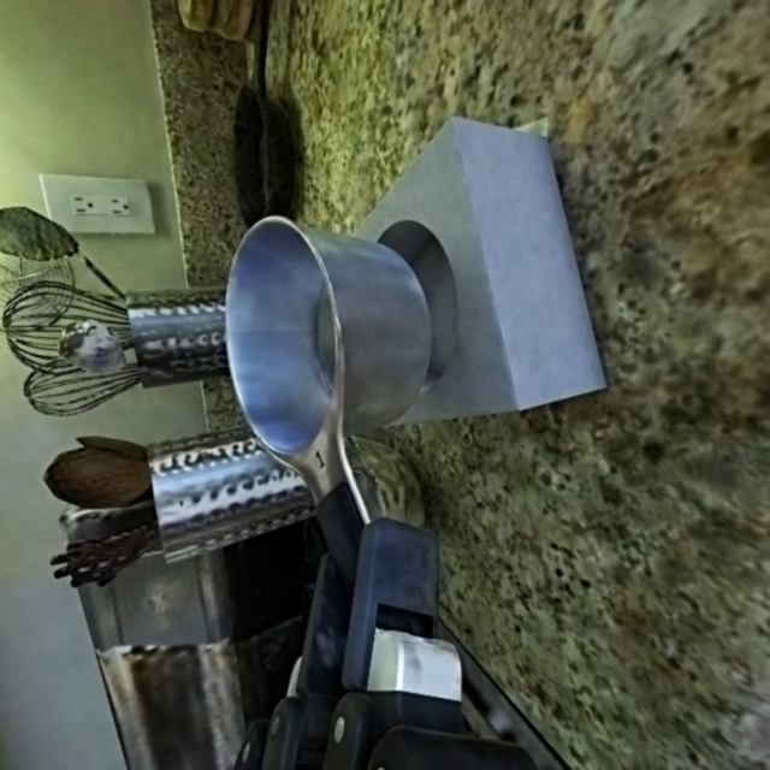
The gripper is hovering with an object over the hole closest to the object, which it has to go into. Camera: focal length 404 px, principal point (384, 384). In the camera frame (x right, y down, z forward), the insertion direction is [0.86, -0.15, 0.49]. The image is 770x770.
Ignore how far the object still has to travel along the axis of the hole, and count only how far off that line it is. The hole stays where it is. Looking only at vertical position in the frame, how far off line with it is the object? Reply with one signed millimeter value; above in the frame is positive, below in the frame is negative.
-11 mm
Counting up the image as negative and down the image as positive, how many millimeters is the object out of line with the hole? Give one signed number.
+11 mm
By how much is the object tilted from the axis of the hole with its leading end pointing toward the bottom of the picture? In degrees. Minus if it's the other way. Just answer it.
3
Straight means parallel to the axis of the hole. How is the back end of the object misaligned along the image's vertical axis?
Tilted up
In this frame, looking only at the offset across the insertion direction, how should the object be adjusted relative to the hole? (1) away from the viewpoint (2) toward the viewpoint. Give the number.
1
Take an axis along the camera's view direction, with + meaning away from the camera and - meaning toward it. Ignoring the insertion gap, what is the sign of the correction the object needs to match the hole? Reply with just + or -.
+
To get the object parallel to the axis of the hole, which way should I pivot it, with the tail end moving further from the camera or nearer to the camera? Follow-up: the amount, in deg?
12° further
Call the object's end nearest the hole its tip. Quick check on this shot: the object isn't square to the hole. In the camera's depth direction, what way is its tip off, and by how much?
Away from the camera, 12°
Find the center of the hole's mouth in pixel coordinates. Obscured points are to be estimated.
(402, 310)
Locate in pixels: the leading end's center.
(366, 337)
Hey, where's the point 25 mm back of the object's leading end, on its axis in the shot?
(318, 339)
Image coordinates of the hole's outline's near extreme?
(457, 302)
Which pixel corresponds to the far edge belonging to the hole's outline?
(364, 315)
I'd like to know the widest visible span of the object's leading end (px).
181
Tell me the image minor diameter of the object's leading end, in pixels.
115
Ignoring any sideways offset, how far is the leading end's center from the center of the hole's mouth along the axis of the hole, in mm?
29 mm
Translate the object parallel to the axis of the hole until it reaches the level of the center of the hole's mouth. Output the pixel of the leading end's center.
(419, 331)
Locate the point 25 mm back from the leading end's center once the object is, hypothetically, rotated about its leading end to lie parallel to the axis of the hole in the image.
(313, 343)
